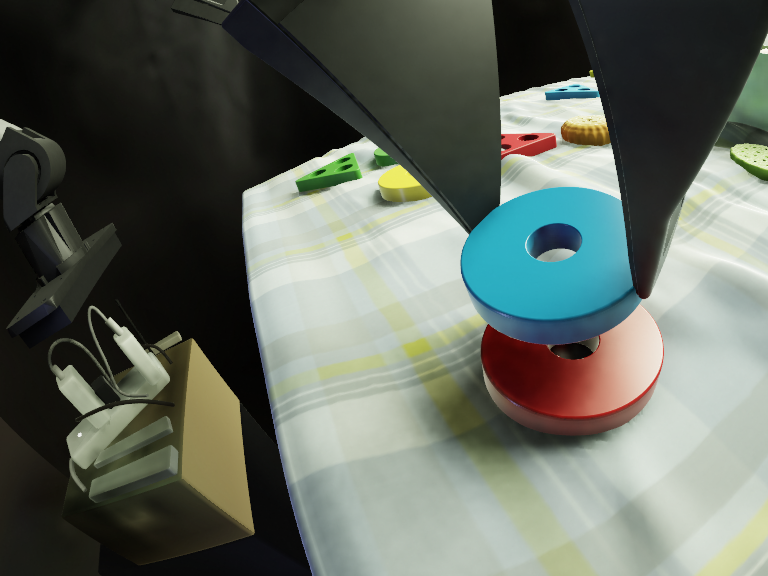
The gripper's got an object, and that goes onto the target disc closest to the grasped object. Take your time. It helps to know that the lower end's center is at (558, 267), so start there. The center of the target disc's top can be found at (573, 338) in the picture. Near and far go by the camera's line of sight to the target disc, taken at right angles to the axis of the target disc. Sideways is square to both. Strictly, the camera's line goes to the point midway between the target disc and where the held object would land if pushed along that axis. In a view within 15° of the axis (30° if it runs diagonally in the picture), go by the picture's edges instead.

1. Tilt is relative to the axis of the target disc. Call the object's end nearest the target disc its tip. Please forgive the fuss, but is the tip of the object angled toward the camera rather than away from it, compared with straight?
No

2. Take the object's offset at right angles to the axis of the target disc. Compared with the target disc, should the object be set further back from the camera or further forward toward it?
Further forward

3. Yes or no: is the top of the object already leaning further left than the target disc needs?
yes

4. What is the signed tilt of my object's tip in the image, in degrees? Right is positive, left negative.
5°
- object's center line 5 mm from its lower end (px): (555, 251)
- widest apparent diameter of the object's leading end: 182 px
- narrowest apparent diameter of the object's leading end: 134 px
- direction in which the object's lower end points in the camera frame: [0.41, 0.67, 0.61]
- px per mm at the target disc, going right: 4.1
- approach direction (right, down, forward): [0.28, 0.79, 0.54]

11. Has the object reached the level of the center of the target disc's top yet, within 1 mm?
no
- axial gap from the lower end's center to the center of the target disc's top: 12.5 mm
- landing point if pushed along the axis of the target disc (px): (558, 307)
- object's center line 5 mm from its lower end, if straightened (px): (557, 249)
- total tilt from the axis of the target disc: 11 deg
